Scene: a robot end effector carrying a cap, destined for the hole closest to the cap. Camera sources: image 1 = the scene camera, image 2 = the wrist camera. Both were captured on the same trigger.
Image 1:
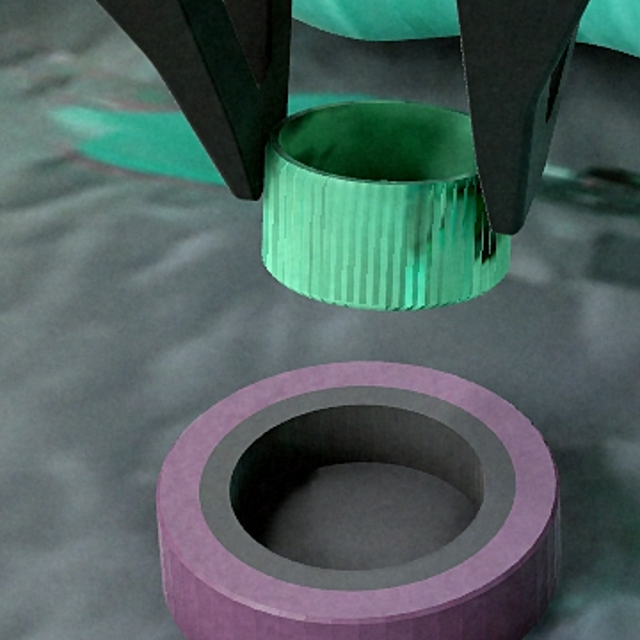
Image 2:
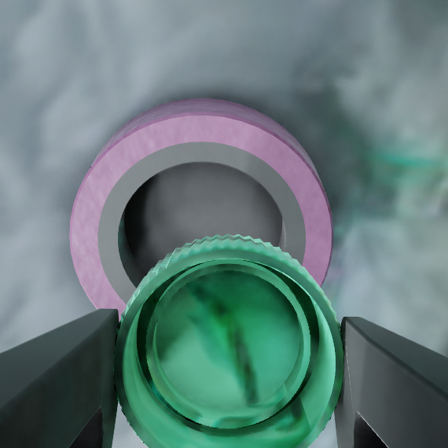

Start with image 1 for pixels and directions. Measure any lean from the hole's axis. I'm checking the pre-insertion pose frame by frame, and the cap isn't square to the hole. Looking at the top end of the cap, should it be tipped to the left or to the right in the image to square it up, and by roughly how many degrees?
To the left, about 4°
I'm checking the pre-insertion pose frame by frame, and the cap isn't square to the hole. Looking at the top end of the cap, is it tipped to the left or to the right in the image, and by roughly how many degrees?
To the right, about 4°
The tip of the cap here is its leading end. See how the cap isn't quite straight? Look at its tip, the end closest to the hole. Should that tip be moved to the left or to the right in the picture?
Right
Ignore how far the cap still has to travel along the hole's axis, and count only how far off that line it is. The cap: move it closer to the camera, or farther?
Farther
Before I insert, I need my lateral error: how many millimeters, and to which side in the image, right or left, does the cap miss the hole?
4.9 mm, right
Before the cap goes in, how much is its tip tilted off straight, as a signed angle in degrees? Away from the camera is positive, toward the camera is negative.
-16°
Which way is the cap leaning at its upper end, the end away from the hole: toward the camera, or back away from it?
Back away from it
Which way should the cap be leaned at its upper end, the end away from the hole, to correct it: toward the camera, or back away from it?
Toward the camera
